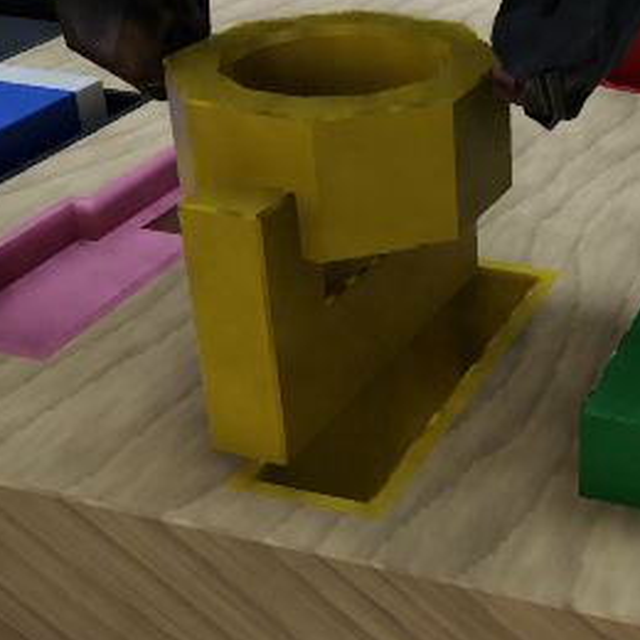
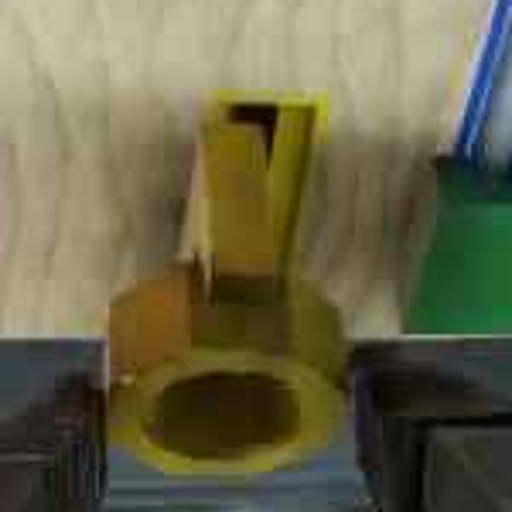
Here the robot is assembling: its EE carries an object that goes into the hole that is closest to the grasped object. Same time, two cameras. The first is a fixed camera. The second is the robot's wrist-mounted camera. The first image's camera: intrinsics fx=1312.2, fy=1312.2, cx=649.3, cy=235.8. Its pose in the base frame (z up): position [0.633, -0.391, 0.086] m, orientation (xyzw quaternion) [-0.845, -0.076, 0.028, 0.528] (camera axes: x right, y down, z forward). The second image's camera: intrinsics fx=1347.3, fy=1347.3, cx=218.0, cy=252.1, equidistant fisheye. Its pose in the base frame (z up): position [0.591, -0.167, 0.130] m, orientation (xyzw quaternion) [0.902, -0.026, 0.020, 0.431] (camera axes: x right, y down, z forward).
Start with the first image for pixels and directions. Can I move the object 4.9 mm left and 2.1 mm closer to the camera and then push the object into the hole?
No. That move goes the wrong way. Twist the object 3° counterclockwise, as seen from its rear end. Move the object 4.9 mm right and 2.1 mm closer to the camera. Then slide it straight in.
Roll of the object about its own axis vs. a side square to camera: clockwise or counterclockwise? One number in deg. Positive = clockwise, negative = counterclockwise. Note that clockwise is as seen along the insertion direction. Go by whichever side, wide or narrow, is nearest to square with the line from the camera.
32
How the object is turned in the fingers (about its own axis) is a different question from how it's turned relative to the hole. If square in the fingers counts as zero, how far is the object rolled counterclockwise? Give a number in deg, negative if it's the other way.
-9
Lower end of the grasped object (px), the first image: [361, 350]
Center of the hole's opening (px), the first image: [416, 364]
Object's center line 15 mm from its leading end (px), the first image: [349, 201]
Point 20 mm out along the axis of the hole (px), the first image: [405, 161]
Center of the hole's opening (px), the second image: [255, 218]
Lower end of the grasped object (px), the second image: [212, 224]
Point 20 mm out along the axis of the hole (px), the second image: [268, 351]
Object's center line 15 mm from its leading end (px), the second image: [219, 323]
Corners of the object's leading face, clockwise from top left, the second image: [201, 119], [263, 122], [221, 312], [169, 310]
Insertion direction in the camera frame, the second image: [-0.06, -0.78, 0.63]
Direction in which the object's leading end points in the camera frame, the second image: [-0.05, -0.78, 0.63]
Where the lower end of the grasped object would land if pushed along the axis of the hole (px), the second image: [212, 219]
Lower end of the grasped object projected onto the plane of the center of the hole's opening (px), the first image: [361, 356]
